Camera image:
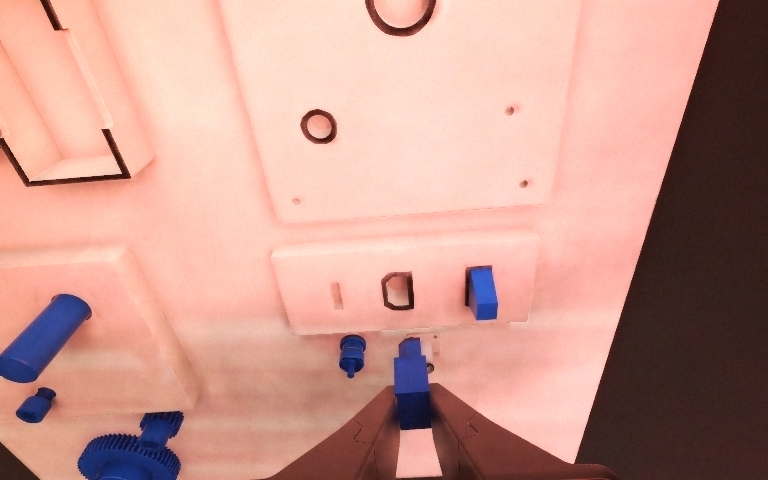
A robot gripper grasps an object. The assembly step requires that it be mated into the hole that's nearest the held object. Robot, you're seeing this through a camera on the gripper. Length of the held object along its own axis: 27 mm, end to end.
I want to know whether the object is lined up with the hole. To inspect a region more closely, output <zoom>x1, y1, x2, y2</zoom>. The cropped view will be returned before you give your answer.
<zoom>280, 200, 500, 420</zoom>
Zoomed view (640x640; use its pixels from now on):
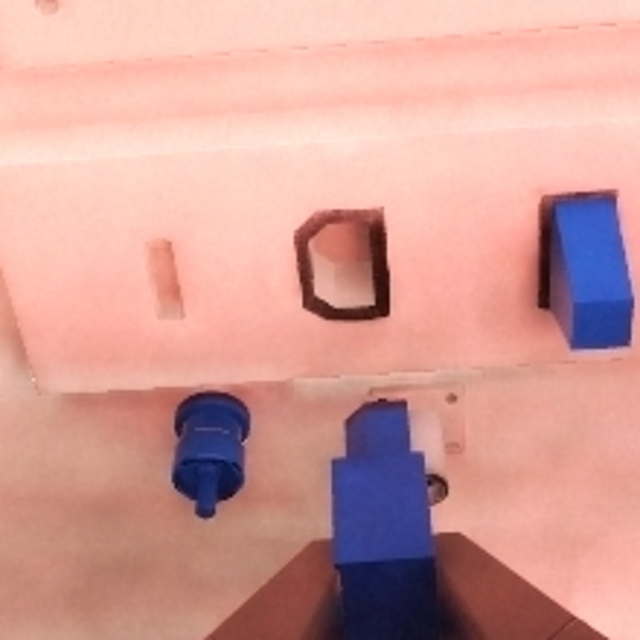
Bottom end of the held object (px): (379, 446)
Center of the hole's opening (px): (341, 267)
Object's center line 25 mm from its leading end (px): (390, 601)
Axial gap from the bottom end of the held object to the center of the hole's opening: 31.2 mm
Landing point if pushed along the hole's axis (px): (369, 295)
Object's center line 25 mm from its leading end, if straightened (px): (390, 604)

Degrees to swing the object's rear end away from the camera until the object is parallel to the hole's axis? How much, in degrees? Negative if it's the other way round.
1.3

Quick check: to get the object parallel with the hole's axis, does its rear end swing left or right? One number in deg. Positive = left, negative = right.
-0.1

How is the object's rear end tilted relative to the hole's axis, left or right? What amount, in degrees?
Left, 0.1 degrees

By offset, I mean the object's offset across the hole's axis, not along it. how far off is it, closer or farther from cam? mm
farther, 6.2 mm

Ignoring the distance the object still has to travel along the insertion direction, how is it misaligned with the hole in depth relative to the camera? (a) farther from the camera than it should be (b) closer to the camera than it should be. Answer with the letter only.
a
